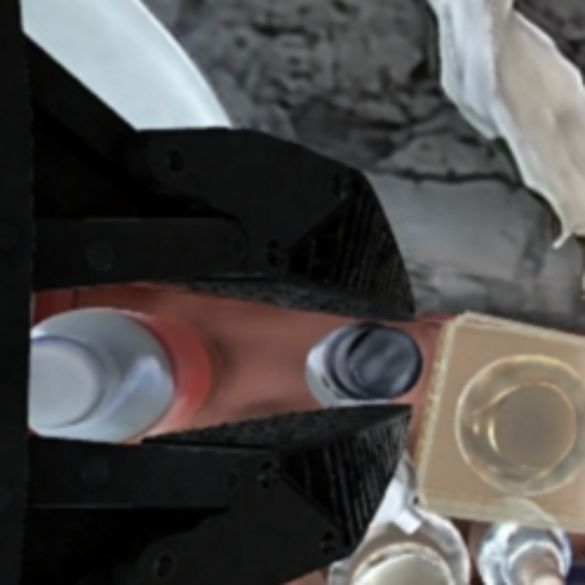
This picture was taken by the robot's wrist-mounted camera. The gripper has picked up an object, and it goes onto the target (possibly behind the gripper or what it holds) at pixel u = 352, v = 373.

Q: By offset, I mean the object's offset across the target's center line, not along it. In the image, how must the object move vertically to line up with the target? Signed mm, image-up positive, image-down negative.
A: -4 mm
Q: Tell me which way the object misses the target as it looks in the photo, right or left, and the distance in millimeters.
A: Right, 3 millimeters
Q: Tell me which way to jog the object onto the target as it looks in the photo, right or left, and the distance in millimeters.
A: Left, 3 millimeters
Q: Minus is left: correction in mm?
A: -3 mm
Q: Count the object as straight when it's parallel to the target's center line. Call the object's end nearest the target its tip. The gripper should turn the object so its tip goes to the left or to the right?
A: So the tip goes to the right.
